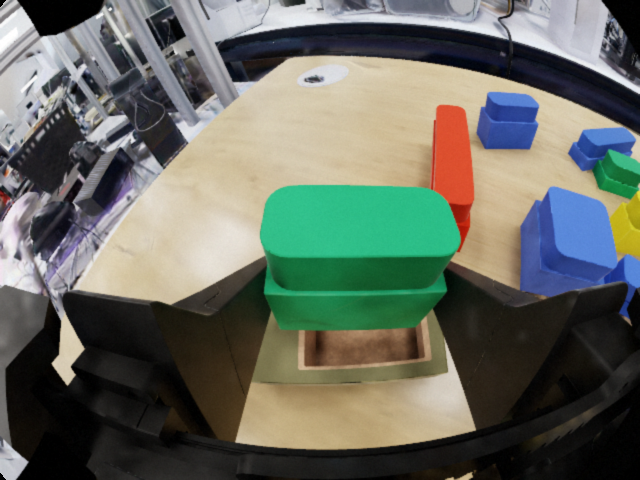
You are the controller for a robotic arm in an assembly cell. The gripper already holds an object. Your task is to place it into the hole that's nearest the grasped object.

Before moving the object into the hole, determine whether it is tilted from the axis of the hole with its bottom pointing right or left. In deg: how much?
left, 12 degrees
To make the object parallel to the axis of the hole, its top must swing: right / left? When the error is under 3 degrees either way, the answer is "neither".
left
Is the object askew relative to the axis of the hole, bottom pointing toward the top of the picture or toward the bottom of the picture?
down
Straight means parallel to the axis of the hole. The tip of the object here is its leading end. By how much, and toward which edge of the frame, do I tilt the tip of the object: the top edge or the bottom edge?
4° toward the top edge
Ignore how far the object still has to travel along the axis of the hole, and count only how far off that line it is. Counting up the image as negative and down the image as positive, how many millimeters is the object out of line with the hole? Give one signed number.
-9.8 mm
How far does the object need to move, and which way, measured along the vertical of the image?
9.8 mm toward the bottom
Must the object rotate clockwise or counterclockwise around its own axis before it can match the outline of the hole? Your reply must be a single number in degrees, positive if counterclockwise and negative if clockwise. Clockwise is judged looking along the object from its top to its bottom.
0
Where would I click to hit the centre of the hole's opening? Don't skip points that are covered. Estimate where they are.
(362, 333)
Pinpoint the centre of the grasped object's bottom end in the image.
(348, 299)
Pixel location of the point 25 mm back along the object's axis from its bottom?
(353, 272)
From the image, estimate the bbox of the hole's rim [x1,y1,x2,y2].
[304, 296, 425, 366]
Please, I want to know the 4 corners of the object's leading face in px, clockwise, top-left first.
(284, 270), (407, 269), (416, 327), (279, 329)
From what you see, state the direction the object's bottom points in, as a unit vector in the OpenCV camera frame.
[0.01, 0.60, 0.80]
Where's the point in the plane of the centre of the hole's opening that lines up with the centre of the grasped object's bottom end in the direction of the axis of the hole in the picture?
(355, 317)
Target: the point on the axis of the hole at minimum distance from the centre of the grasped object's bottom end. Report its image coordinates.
(356, 318)
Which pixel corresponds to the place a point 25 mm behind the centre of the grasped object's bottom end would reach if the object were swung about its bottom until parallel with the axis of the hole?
(339, 278)
